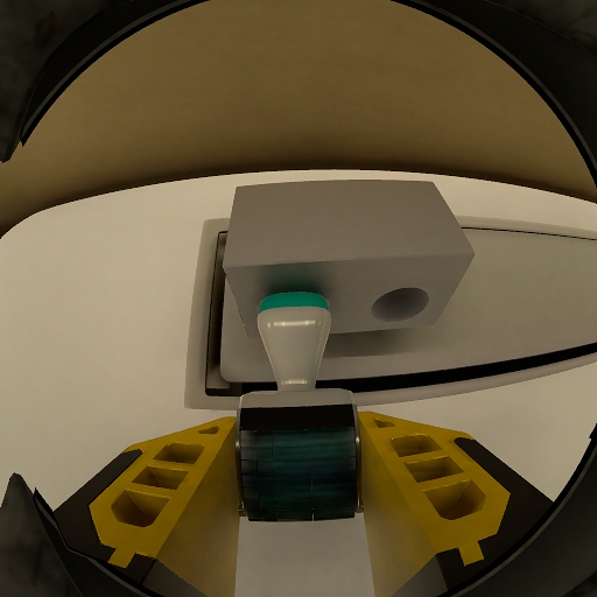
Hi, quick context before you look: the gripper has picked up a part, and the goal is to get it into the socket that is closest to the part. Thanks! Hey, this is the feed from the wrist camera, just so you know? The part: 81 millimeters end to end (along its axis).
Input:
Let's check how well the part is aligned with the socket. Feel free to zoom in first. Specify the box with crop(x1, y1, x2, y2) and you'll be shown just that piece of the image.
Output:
crop(140, 220, 500, 580)
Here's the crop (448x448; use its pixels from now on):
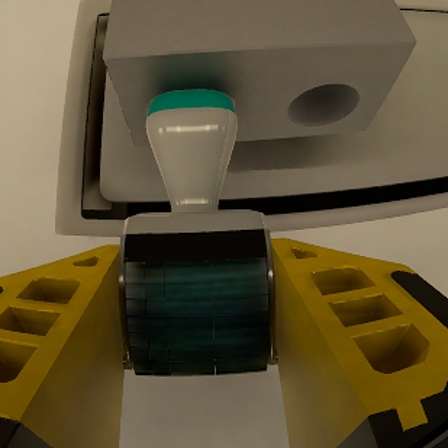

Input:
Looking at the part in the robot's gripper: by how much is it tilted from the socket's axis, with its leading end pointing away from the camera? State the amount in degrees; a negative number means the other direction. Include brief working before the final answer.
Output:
Leading end at (191, 102)
50 mm back along its center line: (196, 263)
If it were straight, that would be at (199, 262)
The difference has a component of 2.0 px farther from the camera
At about 0.67 px/mm, that's 2.0 / 0.67 = 3.0 mm
Its rear end leans asin(3.0 / 50) = 3° that way, so its leading end points closer to the camera
Final answer: -3

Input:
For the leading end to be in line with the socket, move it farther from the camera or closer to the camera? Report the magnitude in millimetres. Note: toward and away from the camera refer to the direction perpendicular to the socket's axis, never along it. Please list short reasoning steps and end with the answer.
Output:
Leading end at (191, 102), socket at (191, 115)
Gap along the axis ≈ 0.3 mm
Pushed straight in, it lands at (191, 101)
Its miss has a component of 14.3 px closer to the camera
Scale that way ≈ 1.71 px/mm
Offset = 14.3 / 1.71 = 8.4 mm
Final answer: farther, 8.4 mm
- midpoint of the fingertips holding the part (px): (196, 258)
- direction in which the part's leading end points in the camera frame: [-0.04, -0.85, 0.53]
